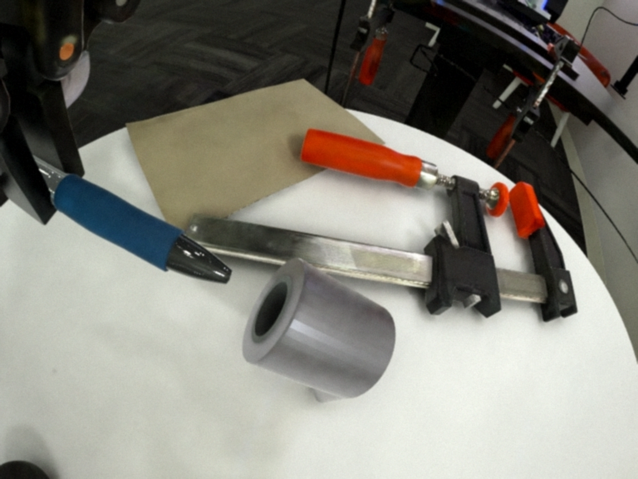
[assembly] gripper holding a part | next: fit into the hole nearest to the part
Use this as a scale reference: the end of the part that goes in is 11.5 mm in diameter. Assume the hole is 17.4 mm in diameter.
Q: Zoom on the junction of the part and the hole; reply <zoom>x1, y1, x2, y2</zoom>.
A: <zoom>110, 120, 370, 380</zoom>
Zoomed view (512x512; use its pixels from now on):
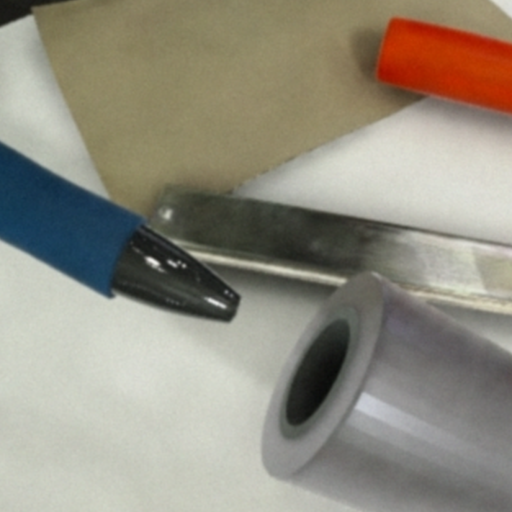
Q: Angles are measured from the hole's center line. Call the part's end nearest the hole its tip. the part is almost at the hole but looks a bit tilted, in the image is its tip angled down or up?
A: its tip is angled up.
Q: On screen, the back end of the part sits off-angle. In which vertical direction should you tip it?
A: Up
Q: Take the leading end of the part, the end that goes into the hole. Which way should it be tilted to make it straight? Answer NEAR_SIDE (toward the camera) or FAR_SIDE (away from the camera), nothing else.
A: FAR_SIDE
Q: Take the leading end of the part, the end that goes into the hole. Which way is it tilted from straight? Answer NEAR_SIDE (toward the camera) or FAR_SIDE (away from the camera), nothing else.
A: NEAR_SIDE
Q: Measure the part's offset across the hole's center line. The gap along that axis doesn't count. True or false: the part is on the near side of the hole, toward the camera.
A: True
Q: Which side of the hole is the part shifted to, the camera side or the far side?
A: The camera side, 7.5 mm.
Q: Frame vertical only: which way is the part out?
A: Toward the top
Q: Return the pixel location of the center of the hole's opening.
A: (316, 371)
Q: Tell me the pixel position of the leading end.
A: (237, 310)
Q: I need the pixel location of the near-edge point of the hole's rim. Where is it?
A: (335, 382)
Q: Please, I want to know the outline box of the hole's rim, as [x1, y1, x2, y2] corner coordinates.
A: [285, 318, 350, 425]
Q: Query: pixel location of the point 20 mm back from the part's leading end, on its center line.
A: (100, 243)
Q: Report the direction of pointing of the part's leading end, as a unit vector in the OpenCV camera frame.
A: [0.89, 0.42, 0.15]
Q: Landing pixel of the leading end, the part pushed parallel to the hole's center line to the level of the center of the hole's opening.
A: (339, 366)
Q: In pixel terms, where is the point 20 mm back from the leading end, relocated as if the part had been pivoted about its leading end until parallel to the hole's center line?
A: (99, 229)
